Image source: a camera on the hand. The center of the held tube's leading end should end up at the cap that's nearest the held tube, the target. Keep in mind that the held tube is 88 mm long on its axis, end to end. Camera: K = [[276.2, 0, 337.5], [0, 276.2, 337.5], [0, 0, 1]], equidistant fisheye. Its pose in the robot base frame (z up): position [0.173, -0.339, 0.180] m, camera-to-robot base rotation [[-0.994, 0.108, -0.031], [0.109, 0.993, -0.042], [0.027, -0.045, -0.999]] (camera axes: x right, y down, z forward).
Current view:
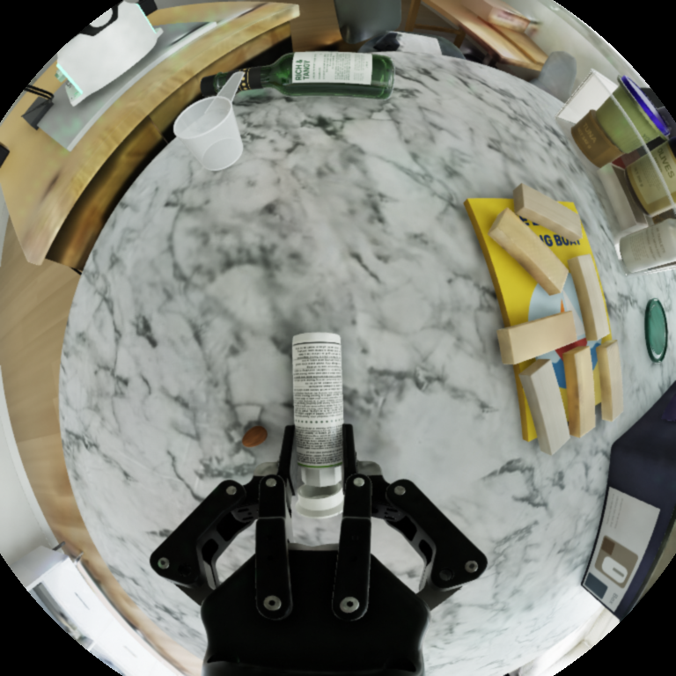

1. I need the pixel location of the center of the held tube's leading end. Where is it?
x=321, y=480
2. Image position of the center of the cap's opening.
x=319, y=488
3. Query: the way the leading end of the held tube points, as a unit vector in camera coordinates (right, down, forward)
[0.03, 0.99, -0.16]
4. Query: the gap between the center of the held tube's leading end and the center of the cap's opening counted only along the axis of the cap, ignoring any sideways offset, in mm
10.0 mm
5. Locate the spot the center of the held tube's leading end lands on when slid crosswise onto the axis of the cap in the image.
x=317, y=475
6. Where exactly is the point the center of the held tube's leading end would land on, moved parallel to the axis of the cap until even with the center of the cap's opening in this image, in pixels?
x=323, y=494
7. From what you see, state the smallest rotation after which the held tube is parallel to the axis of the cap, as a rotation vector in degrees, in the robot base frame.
[-5, 0, 4]
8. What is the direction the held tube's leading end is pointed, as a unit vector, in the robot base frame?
[0.08, 0.99, 0.12]
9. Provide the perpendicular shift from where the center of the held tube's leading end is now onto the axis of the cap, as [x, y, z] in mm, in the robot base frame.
[2.8, 0.3, -8.4]
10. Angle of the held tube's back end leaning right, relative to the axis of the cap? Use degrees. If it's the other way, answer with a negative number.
5
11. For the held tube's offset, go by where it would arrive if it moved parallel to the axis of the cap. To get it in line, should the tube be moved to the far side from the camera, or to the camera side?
To the far side from the camera, 8.7 mm.
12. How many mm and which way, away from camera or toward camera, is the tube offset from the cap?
8.7 mm toward the camera.
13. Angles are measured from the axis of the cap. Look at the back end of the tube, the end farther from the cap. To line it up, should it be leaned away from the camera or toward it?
Toward it
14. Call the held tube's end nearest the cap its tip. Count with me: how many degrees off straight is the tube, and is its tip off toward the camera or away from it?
4 degrees, toward the camera.
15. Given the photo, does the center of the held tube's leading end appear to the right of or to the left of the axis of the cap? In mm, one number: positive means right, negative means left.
2.0
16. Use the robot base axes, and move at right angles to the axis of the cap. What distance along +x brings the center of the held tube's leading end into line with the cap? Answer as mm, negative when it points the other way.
2.8
